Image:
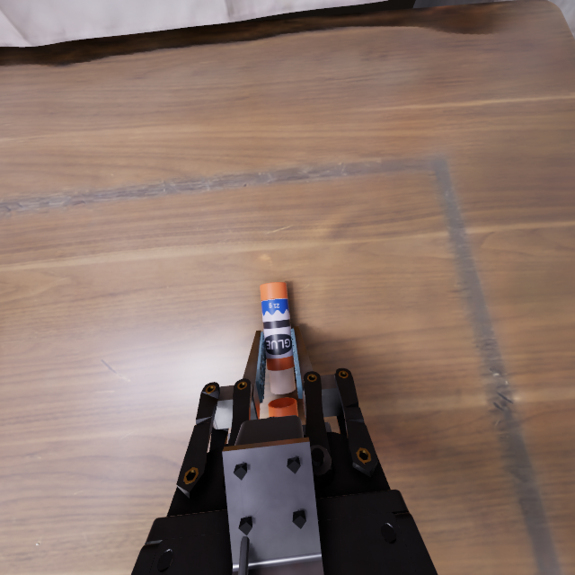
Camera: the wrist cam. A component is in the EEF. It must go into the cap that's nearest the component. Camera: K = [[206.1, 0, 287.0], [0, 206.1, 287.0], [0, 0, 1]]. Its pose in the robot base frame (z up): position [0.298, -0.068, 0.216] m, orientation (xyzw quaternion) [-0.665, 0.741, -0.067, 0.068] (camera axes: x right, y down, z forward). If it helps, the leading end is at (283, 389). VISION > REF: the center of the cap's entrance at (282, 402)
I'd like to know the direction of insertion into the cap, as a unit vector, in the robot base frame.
[-1.00, 0.00, 0.00]

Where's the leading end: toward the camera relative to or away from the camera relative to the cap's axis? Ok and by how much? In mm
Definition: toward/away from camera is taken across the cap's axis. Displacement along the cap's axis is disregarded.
Can't tell exactly from this view: somewhere between 7 mm toward and 5 mm away. A closer look or another angle would help.

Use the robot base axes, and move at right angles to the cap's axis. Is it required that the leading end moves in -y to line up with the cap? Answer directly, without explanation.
No

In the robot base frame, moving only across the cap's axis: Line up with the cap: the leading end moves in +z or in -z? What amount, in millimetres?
Can't tell exactly from this view: somewhere between 0 mm and 11 mm +z. A closer look or another angle would help.

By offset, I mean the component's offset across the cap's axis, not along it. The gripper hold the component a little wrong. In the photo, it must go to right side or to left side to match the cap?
Left side

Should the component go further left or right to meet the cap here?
left

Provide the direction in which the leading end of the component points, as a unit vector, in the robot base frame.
[-1.00, 0.00, -0.06]

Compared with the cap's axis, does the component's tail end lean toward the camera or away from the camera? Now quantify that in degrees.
3° toward
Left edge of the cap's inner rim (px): (269, 404)
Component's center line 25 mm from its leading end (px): (280, 361)
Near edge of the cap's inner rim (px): (282, 407)
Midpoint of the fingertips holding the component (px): (278, 340)
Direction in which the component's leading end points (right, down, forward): [0.10, 0.99, -0.13]
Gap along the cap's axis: 10 mm
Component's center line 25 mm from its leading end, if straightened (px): (280, 361)
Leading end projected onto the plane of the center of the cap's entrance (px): (284, 401)
